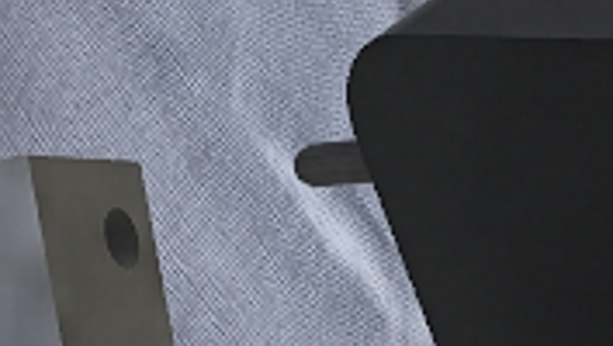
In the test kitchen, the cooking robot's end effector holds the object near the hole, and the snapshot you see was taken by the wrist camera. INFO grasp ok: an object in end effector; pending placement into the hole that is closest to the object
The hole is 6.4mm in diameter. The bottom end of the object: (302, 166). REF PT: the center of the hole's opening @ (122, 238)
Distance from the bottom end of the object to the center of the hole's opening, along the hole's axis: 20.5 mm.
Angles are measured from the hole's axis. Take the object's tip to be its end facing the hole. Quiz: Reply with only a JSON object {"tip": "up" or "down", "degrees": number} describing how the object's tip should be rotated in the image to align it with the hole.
{"tip": "down", "degrees": 8}
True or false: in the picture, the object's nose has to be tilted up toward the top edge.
False
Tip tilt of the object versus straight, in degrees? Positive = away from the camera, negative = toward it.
+9°
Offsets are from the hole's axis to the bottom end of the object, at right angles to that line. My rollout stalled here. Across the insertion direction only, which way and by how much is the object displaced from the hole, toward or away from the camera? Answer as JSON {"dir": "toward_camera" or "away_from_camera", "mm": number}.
{"dir": "away_from_camera", "mm": 3.4}
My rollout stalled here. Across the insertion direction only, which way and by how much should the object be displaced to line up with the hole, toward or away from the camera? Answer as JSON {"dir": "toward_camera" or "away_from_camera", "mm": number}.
{"dir": "toward_camera", "mm": 3.4}
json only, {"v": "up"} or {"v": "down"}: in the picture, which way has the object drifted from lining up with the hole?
{"v": "up"}
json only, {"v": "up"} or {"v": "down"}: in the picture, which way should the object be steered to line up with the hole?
{"v": "down"}
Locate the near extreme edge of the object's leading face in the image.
(289, 169)
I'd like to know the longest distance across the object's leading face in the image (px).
44
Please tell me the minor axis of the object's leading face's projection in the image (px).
25
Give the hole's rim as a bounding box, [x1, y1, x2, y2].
[104, 208, 139, 269]
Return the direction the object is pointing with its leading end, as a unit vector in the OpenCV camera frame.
[-0.82, 0.07, 0.57]
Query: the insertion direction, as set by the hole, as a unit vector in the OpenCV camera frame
[-0.87, 0.23, 0.44]
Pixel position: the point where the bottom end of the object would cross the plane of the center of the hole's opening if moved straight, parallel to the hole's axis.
(132, 212)
